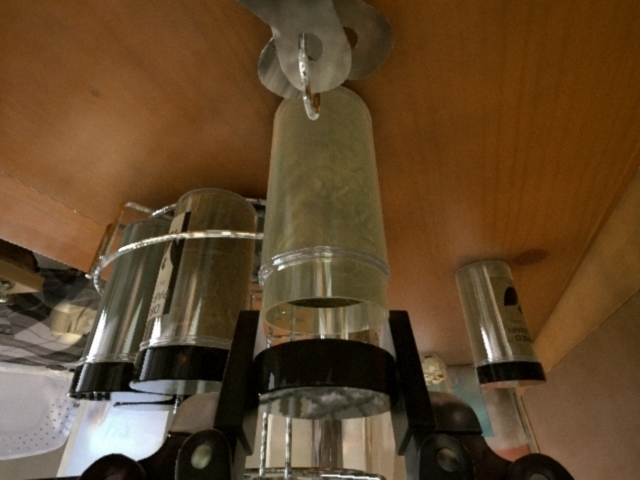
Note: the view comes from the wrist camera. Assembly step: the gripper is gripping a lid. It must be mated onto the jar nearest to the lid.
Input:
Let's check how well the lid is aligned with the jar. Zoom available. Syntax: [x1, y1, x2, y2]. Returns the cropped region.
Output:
[200, 240, 440, 480]
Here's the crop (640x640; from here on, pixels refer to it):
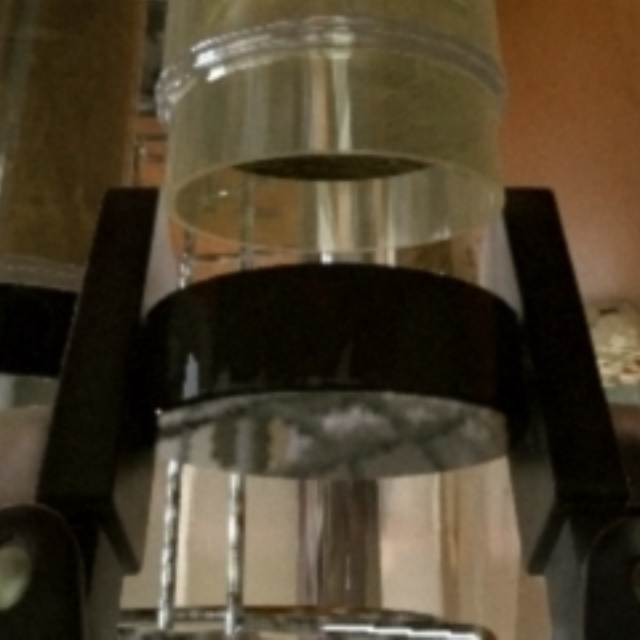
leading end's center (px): (331, 332)
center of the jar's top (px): (333, 209)
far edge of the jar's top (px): (333, 253)
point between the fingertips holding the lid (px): (331, 228)
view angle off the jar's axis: 73 degrees
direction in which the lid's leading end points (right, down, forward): [0.00, -0.79, 0.62]
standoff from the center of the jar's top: 12.2 mm
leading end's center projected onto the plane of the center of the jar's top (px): (330, 232)
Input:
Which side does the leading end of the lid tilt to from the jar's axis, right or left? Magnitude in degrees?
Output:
0 degrees
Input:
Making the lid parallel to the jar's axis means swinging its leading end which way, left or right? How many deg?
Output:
0 degrees
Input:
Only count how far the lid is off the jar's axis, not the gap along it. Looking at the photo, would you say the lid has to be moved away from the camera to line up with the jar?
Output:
No
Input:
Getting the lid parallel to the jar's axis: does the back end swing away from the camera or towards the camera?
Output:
away
